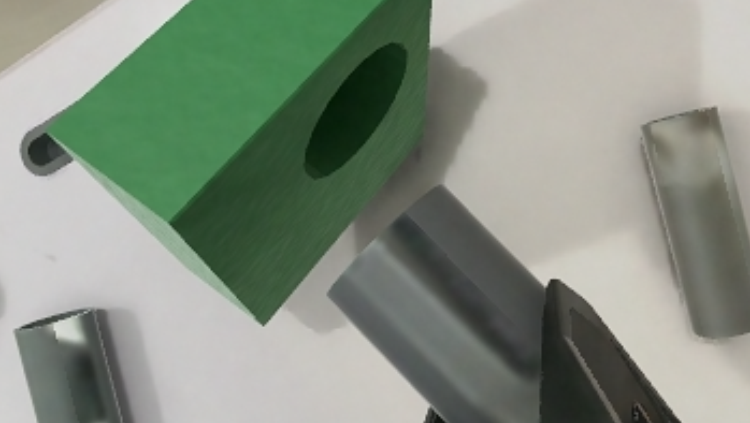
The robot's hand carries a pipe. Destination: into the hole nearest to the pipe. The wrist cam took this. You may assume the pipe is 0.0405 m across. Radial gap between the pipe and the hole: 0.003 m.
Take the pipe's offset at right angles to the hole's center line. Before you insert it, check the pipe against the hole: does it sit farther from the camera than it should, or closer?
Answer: Closer
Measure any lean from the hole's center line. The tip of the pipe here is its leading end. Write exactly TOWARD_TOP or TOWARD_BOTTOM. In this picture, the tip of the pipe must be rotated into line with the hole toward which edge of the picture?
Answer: TOWARD_BOTTOM
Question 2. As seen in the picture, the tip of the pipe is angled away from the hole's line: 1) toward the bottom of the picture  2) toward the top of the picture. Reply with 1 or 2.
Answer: 2
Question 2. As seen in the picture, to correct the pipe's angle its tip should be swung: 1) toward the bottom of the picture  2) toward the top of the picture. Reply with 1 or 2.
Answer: 1
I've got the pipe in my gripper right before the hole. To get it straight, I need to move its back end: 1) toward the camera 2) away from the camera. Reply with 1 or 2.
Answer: 1
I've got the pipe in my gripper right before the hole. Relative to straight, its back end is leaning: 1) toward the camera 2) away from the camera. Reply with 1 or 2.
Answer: 2
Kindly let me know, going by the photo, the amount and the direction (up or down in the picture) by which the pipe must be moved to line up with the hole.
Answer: Up, 24 mm
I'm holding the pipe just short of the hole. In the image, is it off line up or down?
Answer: down
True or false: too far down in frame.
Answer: True
